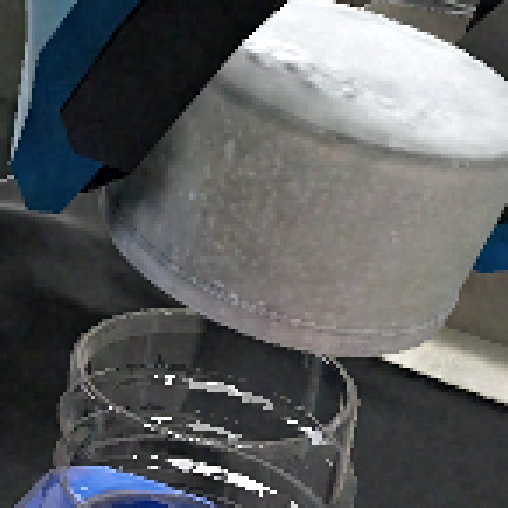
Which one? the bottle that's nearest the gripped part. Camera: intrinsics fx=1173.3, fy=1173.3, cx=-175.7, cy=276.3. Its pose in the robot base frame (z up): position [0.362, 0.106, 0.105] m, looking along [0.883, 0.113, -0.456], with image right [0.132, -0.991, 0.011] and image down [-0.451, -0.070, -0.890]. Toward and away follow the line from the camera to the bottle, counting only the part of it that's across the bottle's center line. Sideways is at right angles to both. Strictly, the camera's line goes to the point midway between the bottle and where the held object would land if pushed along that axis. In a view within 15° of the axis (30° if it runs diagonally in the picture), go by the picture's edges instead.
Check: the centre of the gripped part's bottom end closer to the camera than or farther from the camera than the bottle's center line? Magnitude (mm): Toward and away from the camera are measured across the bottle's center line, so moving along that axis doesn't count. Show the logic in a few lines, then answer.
Leading end at [269, 244], bottle at [211, 368]
Gap along the axis ≈ 16.8 mm
Pushed straight on, it lands at [244, 366]
Its miss has a component of 7.9 px farther from the camera
Scale that way ≈ 3.97 px/mm
Offset = 7.9 / 3.97 = 2.0 mm
Answer: Farther, 2.0 mm

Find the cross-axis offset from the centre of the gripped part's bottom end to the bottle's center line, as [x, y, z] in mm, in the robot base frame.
[-1.0, 4.1, 0.0]

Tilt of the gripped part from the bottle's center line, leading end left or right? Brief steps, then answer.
Leading end at [269, 244]
20 mm back along its center line: [338, 93]
If it were straight, that would be at [302, 80]
The difference has a component of 38.0 px right
At about 9.88 px/mm, that's 38.0 / 9.88 = 3.8 mm
Its tail end leans asin(3.8 / 20) = 11° that way, so its leading end points left
Answer: Left

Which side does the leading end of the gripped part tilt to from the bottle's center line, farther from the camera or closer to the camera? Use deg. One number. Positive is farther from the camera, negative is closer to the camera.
5

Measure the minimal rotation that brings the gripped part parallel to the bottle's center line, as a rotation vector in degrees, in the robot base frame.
[-9, 8, 0]

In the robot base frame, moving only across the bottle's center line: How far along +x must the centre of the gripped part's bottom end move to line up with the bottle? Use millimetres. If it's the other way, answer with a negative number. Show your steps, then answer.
Move right ≈ -3.7 mm, along [-0.25, -0.97, 0.00]
Move farther from the camera ≈ -2.0 mm, along [0.97, -0.25, 0.00]
x: -3.7 × -0.25 + -2.0 × 0.97 = -1.0 mm
Answer: -1.0

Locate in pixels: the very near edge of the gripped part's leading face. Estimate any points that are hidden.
[249, 337]

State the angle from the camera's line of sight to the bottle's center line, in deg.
60°

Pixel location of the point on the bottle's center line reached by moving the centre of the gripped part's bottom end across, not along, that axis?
[234, 245]
